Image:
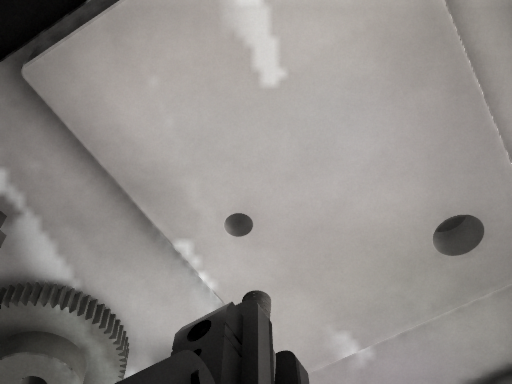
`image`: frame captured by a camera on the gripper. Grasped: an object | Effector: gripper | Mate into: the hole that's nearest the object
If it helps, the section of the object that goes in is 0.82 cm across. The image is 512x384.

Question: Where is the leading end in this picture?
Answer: (256, 301)
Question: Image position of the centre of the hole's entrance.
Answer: (238, 225)
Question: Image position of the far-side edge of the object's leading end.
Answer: (257, 312)
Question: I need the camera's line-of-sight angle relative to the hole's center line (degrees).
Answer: 36°
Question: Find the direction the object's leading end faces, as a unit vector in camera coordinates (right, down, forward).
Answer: [0.08, -0.50, 0.86]
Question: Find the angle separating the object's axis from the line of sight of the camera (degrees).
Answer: 41°
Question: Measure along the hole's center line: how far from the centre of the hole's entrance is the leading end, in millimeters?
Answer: 29.7 mm
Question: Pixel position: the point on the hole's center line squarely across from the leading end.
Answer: (241, 288)
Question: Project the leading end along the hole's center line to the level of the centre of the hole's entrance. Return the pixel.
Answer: (252, 237)
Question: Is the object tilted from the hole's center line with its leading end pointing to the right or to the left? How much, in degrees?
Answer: Right, 7°
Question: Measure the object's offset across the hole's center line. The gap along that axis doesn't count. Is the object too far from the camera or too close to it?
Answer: Too far from the camera, by 5.2 mm.
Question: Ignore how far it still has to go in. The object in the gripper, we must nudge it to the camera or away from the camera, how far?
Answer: To the camera, 5.2 mm.
